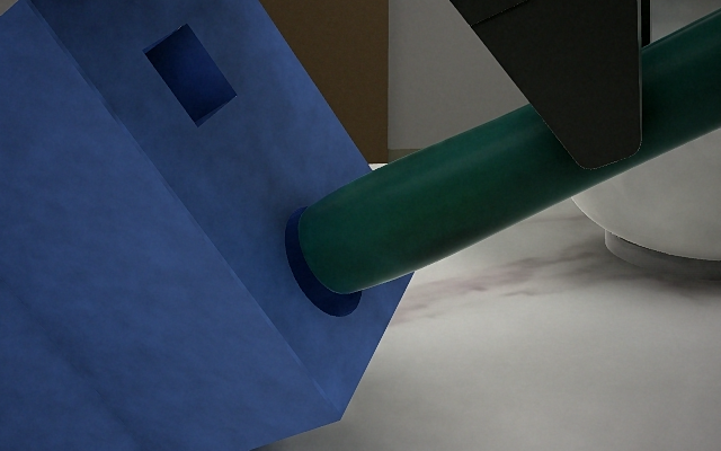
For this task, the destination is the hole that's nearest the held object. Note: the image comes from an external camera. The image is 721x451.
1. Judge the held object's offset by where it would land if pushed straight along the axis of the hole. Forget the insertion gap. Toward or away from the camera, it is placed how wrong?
Too much toward the camera
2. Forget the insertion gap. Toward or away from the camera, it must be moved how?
Away from the camera
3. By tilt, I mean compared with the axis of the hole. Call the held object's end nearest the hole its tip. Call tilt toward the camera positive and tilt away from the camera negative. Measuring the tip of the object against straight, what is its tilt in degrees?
+3°
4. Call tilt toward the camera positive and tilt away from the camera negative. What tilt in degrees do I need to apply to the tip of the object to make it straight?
-3°
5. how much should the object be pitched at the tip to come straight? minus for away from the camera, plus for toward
-3°
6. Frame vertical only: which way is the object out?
Toward the top
